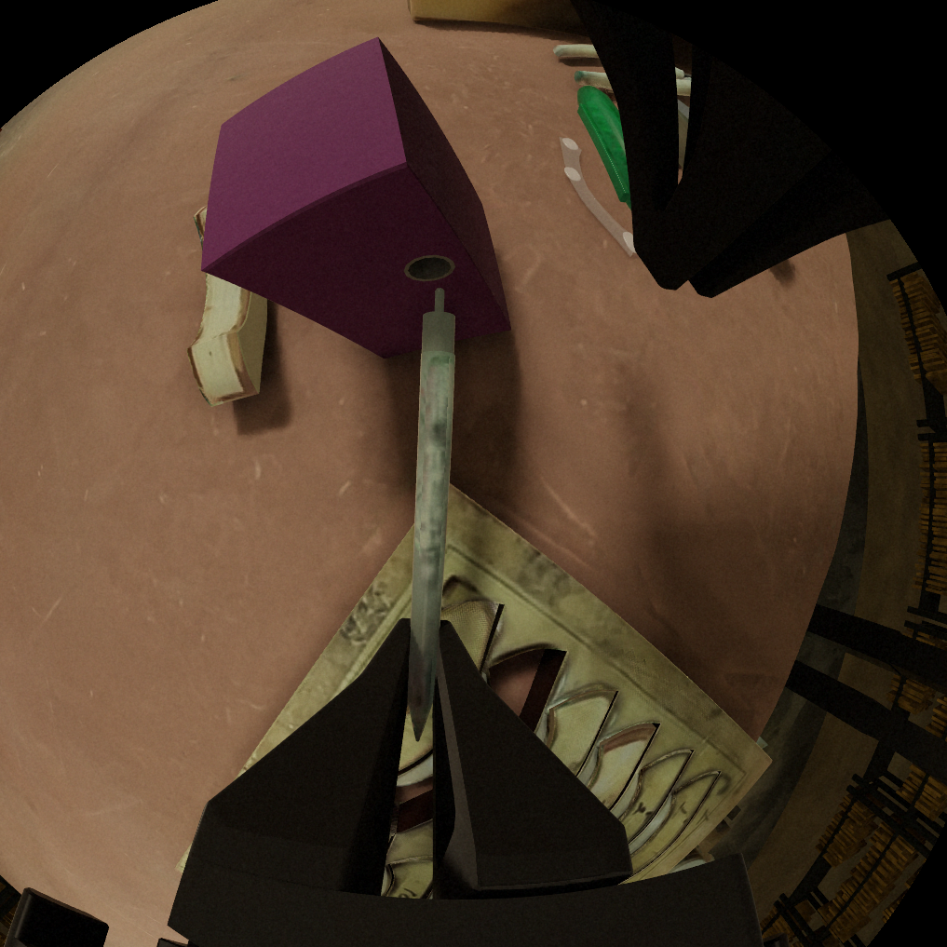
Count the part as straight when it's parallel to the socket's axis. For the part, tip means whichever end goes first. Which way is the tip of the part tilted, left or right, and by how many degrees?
Right, 10 degrees

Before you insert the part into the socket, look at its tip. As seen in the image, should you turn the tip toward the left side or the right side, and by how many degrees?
The left side, 10 degrees

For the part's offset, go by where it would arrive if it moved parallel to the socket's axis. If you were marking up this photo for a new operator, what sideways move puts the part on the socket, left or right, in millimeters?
Left, 1.6 mm

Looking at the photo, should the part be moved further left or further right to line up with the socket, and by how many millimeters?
Further left, 1.6 mm

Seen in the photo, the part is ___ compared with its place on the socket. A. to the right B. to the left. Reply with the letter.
A

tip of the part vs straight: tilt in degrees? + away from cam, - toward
-8°
